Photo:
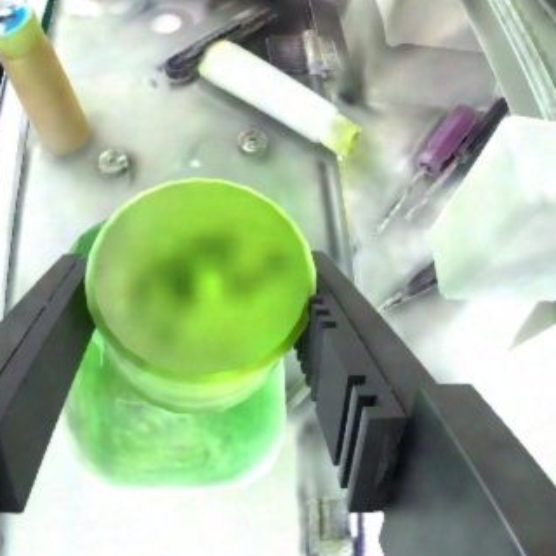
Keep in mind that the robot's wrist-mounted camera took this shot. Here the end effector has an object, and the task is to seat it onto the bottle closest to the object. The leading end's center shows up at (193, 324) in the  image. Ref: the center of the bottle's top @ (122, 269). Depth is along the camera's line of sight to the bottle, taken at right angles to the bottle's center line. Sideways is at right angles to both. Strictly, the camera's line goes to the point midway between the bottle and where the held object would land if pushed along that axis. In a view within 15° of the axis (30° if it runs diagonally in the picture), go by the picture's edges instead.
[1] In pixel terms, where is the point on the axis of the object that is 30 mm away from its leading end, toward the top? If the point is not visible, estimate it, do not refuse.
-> (189, 267)
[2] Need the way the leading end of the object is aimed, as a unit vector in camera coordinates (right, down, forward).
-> [0.02, 0.17, 0.99]
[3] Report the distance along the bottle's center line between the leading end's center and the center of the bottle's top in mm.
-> 3.9 mm
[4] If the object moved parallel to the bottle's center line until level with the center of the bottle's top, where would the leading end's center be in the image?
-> (195, 330)
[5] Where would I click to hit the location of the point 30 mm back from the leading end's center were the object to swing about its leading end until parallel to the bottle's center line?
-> (175, 264)
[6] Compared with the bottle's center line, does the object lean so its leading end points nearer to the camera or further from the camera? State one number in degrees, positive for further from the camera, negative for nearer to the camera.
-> 2
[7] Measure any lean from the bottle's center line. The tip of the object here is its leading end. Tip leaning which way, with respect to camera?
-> Away from the camera.
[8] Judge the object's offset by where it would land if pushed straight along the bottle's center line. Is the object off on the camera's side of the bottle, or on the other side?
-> the camera's side
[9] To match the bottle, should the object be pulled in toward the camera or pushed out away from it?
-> Pushed out
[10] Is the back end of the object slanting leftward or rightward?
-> It slants rightward.
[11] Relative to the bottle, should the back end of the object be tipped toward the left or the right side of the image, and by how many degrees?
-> Toward the left side, 3 degrees
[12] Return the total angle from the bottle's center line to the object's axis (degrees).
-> 4°
